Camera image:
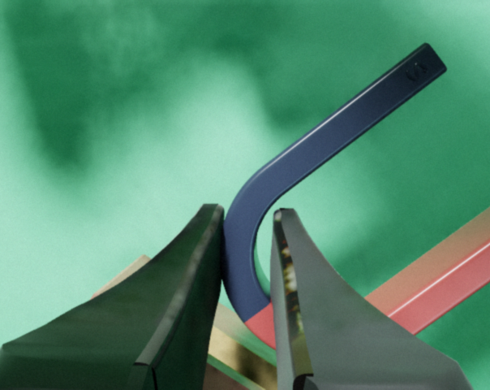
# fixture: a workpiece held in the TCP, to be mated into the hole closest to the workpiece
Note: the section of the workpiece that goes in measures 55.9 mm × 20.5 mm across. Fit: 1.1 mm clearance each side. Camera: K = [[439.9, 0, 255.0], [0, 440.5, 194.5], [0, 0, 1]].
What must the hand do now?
Tilt the workpiece's back end 19° left, pivoting on its leading end. Twist it 2° counterclockwise, as seen from its back end. Move the workpiece 6 mm right and 21 mm away from the camera. Then guide it straight in.
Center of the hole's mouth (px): (238, 356)
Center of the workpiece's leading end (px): (244, 310)
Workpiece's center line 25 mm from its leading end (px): (315, 257)
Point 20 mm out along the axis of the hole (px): (271, 306)
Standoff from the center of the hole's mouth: 19 mm
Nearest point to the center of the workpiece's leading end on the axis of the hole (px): (270, 308)
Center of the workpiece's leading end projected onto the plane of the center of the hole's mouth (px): (206, 365)
